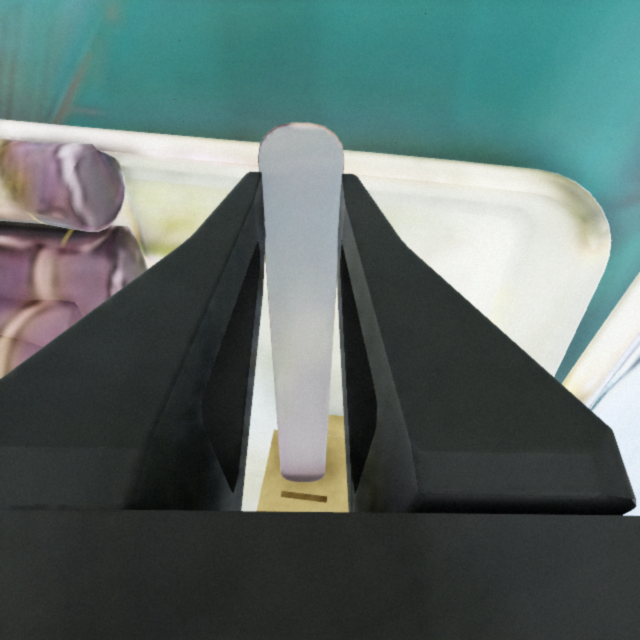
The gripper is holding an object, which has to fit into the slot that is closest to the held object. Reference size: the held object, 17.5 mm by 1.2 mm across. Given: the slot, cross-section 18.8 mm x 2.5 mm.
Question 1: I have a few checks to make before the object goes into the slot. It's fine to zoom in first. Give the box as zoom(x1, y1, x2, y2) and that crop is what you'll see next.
zoom(240, 400, 380, 540)
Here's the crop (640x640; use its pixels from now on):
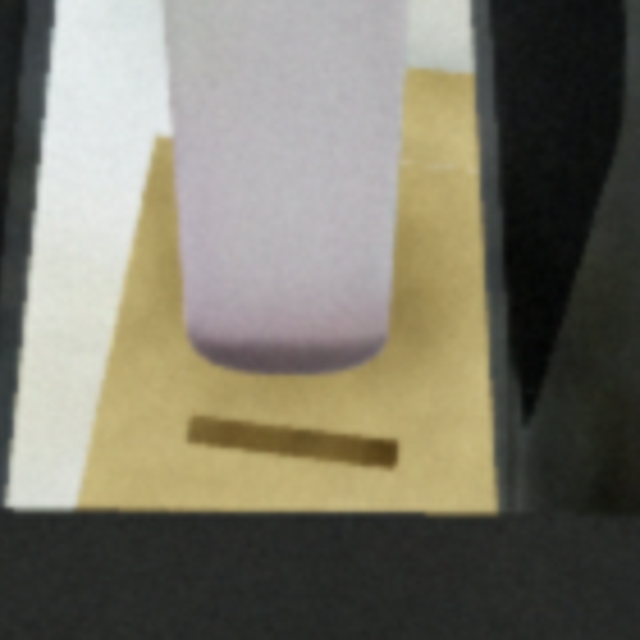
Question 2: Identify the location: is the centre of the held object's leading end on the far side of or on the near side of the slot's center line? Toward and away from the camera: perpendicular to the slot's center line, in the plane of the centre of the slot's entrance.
far side
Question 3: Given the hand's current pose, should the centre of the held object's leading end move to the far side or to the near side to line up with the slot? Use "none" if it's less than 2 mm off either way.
near side
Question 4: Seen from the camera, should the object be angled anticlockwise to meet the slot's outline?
No
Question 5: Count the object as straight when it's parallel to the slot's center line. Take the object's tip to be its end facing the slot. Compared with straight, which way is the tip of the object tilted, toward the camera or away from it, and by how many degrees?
Toward the camera, 6°
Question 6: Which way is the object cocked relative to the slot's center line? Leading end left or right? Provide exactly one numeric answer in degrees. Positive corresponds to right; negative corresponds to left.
-7
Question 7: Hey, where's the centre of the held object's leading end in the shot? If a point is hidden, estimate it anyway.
(287, 369)
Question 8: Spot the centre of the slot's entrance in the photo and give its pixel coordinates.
(292, 442)
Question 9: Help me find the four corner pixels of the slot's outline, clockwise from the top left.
(190, 414), (399, 441), (395, 470), (185, 442)
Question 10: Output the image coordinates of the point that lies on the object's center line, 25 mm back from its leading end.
(287, 227)
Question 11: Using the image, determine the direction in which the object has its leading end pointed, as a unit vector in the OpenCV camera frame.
[-0.02, 0.69, 0.72]
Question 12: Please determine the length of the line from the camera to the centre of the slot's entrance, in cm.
21.3 cm
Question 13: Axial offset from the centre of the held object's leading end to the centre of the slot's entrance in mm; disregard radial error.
1.9 mm
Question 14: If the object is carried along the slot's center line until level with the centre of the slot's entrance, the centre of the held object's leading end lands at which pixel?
(289, 376)
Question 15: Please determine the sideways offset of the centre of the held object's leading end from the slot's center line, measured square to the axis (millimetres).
5.8
